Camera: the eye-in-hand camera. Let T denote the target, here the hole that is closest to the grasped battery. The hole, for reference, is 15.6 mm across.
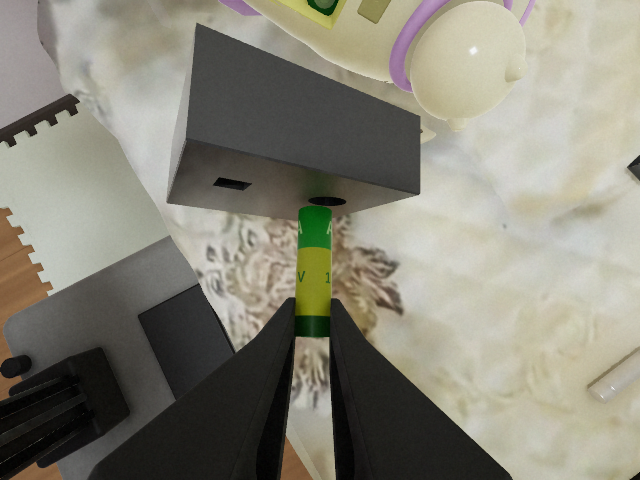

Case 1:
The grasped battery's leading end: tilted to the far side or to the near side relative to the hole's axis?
far side
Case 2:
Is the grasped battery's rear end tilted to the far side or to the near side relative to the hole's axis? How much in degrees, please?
10.7° to the near side
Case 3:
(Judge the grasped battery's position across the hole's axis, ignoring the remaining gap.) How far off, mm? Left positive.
4.7 mm
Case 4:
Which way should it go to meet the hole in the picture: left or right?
Right
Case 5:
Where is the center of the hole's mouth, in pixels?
(327, 201)
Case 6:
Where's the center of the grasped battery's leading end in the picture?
(315, 209)
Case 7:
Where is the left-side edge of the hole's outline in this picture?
(308, 200)
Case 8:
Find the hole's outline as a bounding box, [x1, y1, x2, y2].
[308, 196, 346, 206]
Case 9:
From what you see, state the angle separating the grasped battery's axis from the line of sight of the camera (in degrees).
66.8
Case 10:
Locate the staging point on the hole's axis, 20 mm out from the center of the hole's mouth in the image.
(325, 250)
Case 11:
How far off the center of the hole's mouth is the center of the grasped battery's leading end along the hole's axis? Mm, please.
2.9 mm
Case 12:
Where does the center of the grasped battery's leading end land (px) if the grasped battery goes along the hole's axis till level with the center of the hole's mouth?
(315, 202)
